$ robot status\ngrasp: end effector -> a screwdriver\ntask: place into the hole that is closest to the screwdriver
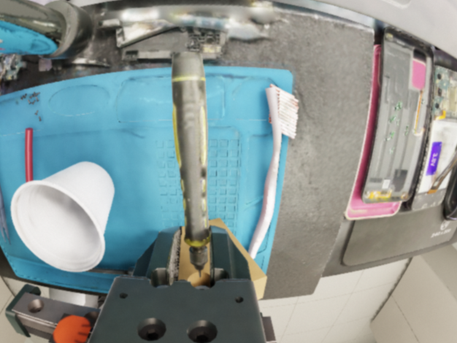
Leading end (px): (200, 277)
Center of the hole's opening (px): (200, 280)
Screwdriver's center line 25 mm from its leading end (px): (197, 242)
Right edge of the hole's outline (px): (212, 279)
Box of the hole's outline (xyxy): [187, 271, 212, 290]
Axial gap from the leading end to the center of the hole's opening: 4 mm
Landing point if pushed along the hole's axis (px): (200, 280)
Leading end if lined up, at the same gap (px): (199, 276)
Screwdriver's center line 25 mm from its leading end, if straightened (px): (198, 246)
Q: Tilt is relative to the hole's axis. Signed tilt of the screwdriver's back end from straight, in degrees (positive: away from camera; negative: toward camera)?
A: +8°
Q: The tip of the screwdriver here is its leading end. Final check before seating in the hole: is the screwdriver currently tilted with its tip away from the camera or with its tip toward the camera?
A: It is tilted with its tip 8° toward the camera.
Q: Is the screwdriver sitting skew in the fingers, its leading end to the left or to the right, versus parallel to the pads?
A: Right
